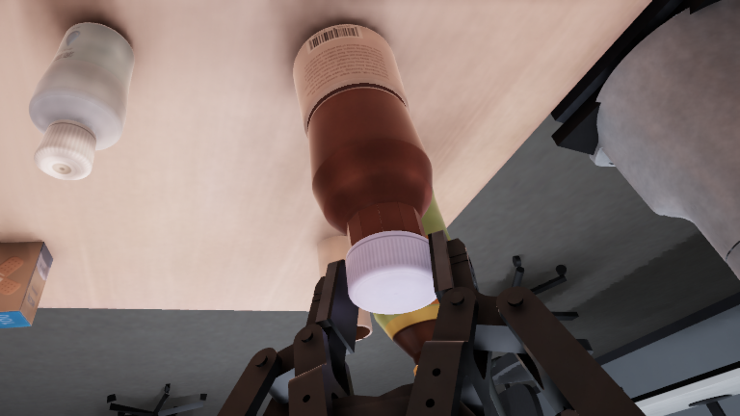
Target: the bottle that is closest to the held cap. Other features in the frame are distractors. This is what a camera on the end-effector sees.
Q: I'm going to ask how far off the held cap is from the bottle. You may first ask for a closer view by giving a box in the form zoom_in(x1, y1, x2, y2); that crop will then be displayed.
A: zoom_in(300, 160, 470, 330)
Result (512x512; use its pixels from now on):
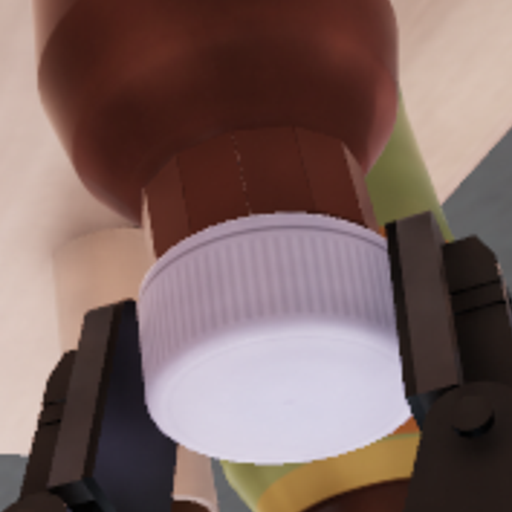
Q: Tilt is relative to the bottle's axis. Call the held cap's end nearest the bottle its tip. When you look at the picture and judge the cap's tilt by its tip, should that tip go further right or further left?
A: The tip should go further left.
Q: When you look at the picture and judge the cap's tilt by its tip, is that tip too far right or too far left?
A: The tip is too far right.
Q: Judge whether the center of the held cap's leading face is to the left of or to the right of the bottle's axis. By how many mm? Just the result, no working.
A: right, 0.2 mm
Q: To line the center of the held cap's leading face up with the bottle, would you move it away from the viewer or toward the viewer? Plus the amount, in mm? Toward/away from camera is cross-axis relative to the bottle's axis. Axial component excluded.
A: toward, 0.2 mm
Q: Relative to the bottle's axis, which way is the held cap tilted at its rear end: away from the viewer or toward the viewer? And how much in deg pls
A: toward, 5°
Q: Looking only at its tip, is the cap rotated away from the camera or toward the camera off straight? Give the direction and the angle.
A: Away from the camera, 5°
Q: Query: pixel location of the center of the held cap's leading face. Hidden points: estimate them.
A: (274,292)
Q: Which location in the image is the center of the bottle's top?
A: (269,277)
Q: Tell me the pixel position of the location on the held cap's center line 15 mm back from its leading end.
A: (283,378)
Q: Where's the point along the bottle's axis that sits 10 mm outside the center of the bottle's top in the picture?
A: (282,335)
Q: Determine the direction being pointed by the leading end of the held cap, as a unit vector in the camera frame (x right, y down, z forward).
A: [-0.06, -0.75, 0.65]
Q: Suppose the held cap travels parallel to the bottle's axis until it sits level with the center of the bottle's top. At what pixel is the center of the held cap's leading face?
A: (271,278)
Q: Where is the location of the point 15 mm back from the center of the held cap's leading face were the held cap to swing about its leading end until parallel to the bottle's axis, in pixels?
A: (294,381)
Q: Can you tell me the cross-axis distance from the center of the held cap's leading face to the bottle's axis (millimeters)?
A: 0.3 mm
